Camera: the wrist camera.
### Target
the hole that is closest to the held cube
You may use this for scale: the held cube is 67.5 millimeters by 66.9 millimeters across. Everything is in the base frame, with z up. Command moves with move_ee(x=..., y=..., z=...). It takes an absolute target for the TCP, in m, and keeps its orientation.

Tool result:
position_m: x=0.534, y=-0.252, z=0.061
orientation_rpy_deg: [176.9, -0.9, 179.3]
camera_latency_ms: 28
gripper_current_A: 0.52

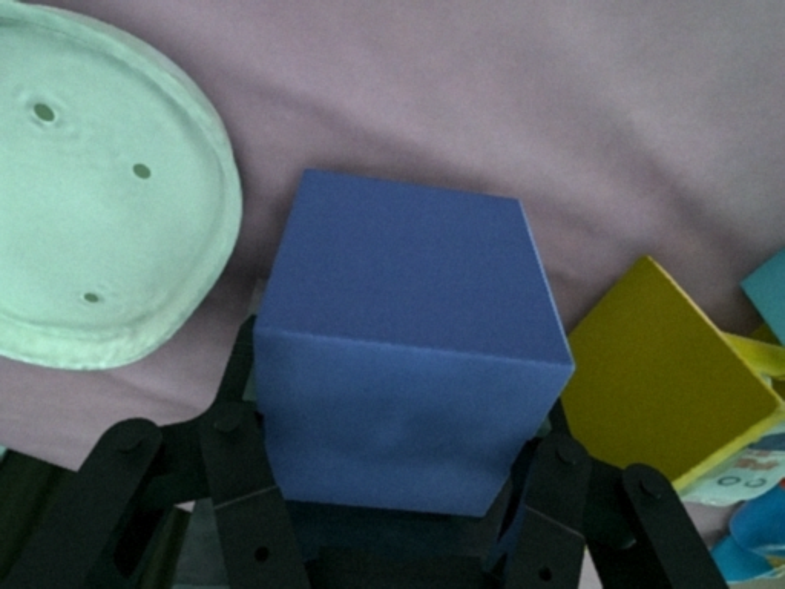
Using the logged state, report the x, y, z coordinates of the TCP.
x=0.534, y=-0.252, z=0.061

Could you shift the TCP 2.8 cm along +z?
move_ee(x=0.534, y=-0.252, z=0.089)
